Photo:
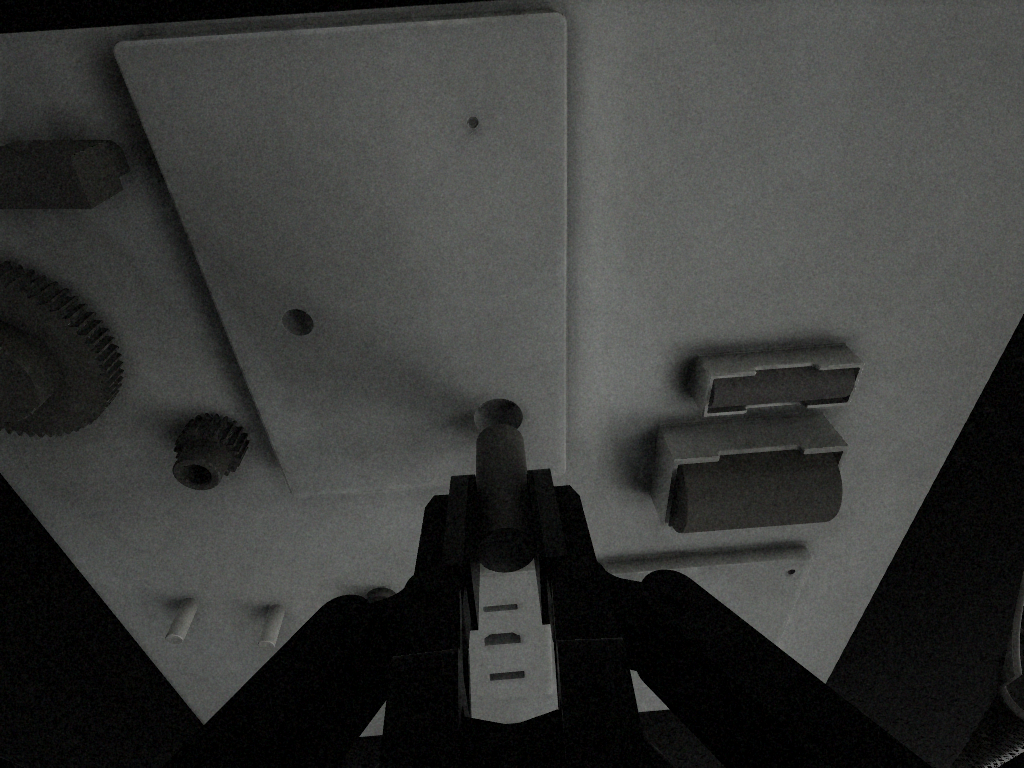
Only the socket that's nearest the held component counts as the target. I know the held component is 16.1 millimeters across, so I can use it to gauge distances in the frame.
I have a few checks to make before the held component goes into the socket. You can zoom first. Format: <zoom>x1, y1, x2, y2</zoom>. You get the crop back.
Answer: <zoom>310, 350, 620, 660</zoom>
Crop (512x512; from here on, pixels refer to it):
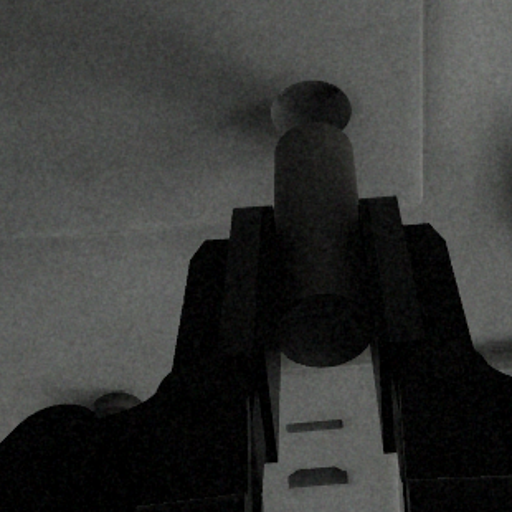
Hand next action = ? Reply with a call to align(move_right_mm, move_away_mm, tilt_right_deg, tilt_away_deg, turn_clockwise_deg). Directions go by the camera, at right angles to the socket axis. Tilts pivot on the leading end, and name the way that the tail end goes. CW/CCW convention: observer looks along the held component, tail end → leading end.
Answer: align(0.0, -1.8, 0, 6, 0)
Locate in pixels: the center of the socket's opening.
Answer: [311, 112]
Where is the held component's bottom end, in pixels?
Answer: [314, 153]
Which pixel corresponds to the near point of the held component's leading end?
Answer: [312, 120]
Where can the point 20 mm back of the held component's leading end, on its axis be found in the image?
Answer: [317, 216]
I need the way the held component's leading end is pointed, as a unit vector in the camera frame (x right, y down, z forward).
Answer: [-0.05, -0.49, 0.87]
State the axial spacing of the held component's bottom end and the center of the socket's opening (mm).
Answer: 11.1
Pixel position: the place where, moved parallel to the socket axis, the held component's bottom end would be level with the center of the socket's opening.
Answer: [311, 119]
